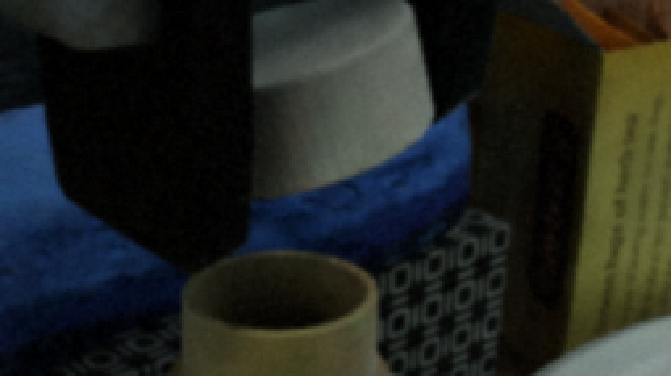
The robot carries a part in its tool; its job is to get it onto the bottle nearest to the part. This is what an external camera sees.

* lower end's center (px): (297, 145)
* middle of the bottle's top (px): (278, 289)
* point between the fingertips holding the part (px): (271, 155)
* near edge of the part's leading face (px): (299, 197)
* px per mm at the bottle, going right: 9.2
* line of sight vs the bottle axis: 64.2°
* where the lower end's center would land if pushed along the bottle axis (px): (295, 284)
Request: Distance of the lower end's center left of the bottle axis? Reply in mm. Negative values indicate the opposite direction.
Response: -1.9
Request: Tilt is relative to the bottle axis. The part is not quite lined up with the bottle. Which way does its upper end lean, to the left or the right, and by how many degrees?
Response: To the left, 12.7°
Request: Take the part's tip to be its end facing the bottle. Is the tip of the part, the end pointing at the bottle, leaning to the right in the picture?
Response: Yes
